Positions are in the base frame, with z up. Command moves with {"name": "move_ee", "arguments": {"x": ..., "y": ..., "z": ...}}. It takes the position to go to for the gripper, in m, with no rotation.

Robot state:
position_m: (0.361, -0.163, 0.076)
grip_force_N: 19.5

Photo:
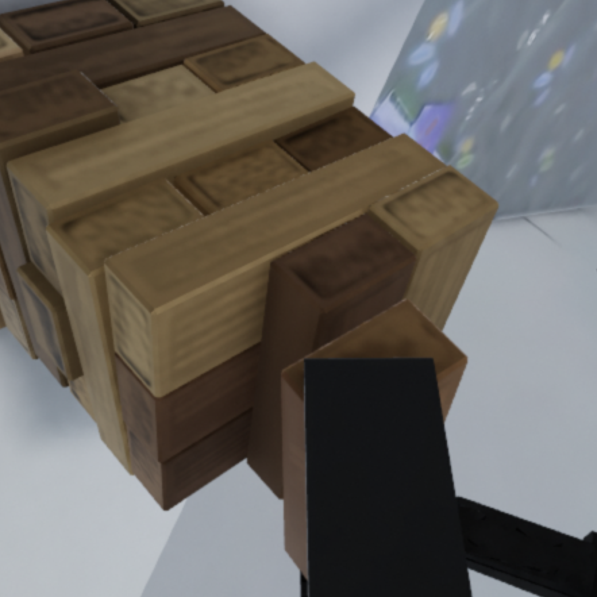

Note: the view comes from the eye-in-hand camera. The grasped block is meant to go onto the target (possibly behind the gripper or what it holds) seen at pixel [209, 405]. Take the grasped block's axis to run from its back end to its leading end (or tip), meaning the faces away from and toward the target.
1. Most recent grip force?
19.5 N
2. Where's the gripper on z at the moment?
0.076 m
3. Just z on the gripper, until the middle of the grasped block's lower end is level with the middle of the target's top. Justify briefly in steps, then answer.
Now at (0.361, -0.163, 0.076)
Move by (0.000, 0.000, -0.023)
x: 0.361 + 0.000 = 0.361
y: -0.163 + 0.000 = -0.163
z: 0.076 - 0.023 = 0.053
Answer: {"name": "move_ee", "arguments": {"x": 0.361, "y": -0.163, "z": 0.053}}
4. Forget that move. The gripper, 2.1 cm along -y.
{"name": "move_ee", "arguments": {"x": 0.361, "y": -0.184, "z": 0.076}}
